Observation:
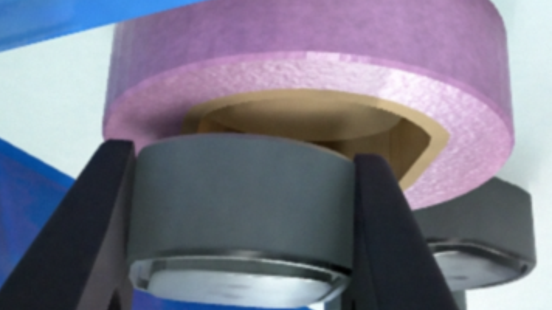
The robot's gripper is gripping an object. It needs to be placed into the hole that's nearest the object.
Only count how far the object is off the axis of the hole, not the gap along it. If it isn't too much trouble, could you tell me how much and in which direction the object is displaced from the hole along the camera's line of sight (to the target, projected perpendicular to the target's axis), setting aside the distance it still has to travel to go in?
6 mm toward the camera
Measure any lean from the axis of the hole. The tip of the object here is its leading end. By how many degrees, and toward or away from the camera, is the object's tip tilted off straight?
5 degrees, toward the camera.
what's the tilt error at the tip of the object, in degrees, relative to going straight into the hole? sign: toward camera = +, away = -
+5°
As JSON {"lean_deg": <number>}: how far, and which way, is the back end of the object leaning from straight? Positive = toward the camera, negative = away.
{"lean_deg": -5}
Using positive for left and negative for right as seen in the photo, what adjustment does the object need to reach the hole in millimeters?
-7 mm
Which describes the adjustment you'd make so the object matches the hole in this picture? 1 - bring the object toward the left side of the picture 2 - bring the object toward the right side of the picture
2
